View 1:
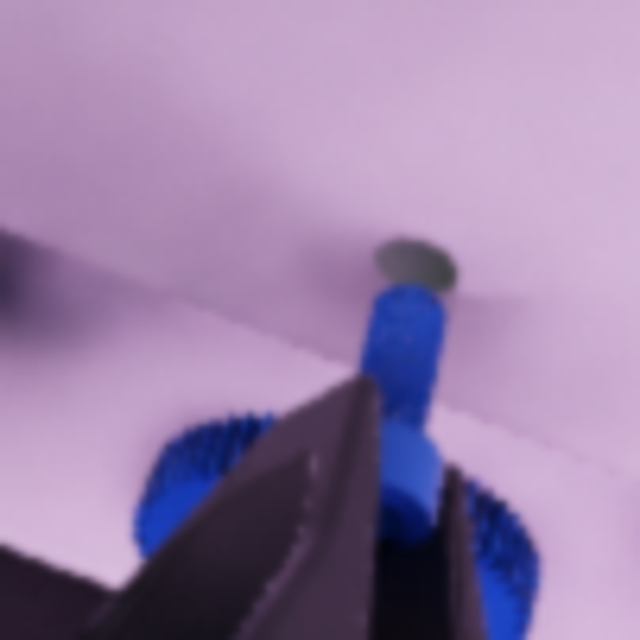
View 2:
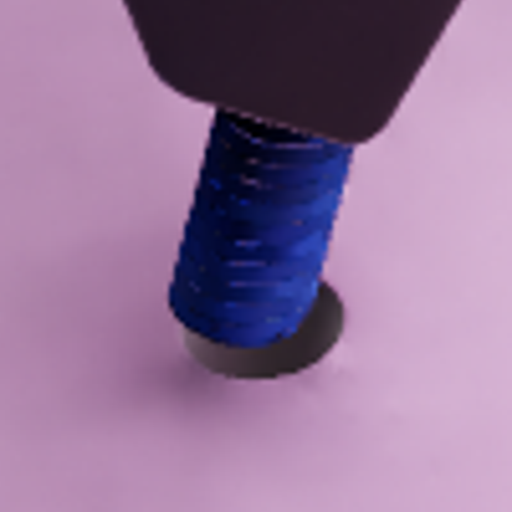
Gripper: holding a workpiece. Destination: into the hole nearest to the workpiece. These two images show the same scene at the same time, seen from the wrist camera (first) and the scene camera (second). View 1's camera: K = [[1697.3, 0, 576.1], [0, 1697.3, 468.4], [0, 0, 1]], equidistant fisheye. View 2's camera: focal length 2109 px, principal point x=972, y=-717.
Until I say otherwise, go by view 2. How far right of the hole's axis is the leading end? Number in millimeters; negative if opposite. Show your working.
Leading end at x=239, y=303, hole at x=264, y=318
Gap along the axis ≈ 3.4 mm
Pushed straight in, it lands at x=234, y=353
Its miss has a component of 26.8 px left
Scale that way ≈ 17.72 px/mm
Offset = 26.8 / 17.72 = 1.5 mm
So: -1.5
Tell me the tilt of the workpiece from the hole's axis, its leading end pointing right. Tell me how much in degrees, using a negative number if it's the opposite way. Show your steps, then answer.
Leading end at x=239, y=303
10 mm back along its center line: x=280, y=154
If it were straight, that would be at x=255, y=154
The difference has a component of 24.5 px right
At about 18.3 px/mm, that's 24.5 / 18.3 = 1.3 mm
Its tail end leans asin(1.3 / 10) = 7° that way, so its leading end points left
So: -7
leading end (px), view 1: x=410, y=310
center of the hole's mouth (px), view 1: x=415, y=268
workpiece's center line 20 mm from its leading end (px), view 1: x=383, y=455
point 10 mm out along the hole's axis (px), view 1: x=392, y=339
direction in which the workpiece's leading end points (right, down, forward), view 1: [0.08, -0.79, 0.61]
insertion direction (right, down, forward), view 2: [-0.17, 0.96, 0.23]
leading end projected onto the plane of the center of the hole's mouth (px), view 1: x=417, y=286
